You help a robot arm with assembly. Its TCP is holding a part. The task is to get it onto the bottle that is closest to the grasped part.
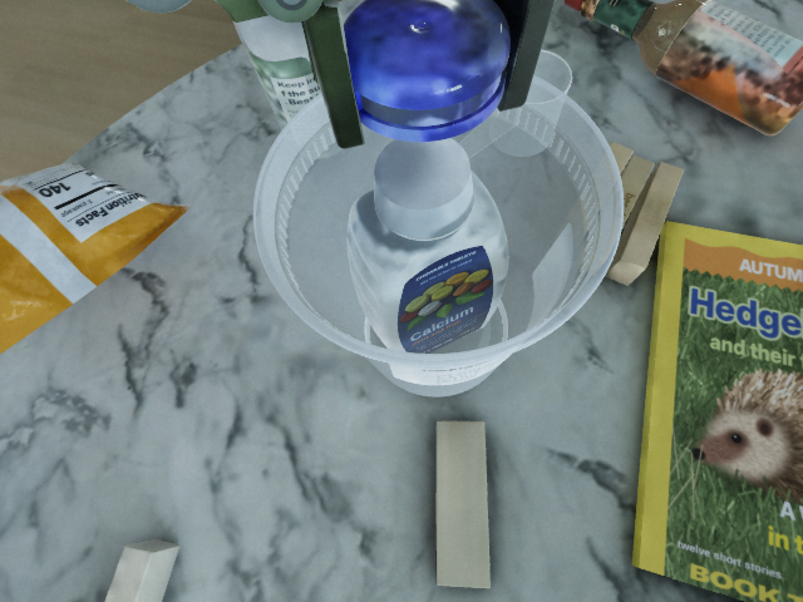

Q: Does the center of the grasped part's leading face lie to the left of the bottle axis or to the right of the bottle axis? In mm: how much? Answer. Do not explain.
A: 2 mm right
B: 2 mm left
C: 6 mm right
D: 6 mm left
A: A
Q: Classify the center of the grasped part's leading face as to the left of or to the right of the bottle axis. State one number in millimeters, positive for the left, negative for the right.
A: -2
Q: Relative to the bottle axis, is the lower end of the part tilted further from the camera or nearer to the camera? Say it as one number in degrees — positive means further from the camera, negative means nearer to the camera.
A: -4
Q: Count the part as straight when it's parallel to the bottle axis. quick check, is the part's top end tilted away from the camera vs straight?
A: yes
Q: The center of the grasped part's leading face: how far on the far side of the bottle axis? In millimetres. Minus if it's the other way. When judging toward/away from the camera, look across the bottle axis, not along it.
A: 2
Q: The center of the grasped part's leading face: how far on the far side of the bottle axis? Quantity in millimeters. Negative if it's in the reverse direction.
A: 2
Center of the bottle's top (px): (421, 168)
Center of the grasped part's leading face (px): (424, 84)
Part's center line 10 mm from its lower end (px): (423, 47)
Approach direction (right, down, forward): [0.08, 0.38, 0.92]
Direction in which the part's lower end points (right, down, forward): [0.08, 0.44, 0.89]
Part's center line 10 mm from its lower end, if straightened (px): (423, 49)
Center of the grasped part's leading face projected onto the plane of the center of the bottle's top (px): (427, 163)
